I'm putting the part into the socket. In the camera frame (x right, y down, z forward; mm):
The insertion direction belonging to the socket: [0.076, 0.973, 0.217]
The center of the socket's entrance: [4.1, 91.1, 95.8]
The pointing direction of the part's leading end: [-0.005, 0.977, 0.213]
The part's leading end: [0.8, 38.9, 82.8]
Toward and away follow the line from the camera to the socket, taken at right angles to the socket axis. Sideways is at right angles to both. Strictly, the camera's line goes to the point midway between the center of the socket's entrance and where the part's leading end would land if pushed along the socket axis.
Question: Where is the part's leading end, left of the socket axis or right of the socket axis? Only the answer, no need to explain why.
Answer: Right

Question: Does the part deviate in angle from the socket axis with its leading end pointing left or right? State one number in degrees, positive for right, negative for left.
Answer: -5

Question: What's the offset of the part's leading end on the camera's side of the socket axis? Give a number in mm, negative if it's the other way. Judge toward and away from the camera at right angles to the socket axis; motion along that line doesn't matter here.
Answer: +1.3
